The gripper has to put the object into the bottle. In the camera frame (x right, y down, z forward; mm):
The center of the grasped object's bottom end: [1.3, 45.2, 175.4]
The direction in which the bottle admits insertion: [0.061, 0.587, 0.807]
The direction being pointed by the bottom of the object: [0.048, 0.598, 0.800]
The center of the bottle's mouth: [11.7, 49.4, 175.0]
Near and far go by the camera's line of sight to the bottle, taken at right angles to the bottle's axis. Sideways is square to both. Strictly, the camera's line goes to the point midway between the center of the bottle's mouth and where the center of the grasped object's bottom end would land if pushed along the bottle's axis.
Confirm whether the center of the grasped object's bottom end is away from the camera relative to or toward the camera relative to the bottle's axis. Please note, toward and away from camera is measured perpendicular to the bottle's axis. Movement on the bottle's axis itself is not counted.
Away

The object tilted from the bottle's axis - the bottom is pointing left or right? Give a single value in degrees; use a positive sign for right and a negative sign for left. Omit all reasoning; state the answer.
-1

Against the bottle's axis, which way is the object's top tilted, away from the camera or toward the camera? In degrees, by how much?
1 degree away

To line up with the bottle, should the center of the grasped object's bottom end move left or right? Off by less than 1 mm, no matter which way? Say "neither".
Right
